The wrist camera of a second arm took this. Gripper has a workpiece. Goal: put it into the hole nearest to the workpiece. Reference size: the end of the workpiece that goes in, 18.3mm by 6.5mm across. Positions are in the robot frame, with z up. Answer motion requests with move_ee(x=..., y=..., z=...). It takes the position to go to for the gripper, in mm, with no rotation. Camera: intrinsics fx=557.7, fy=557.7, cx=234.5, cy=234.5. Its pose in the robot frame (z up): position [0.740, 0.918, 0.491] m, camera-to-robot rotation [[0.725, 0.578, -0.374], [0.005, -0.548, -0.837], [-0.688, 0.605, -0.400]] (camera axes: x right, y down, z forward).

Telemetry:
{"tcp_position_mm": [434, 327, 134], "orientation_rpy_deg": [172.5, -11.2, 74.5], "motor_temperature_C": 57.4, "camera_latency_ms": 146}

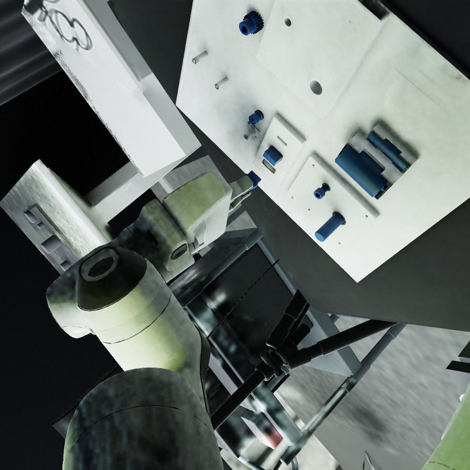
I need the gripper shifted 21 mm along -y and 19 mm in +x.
move_ee(x=453, y=306, z=134)
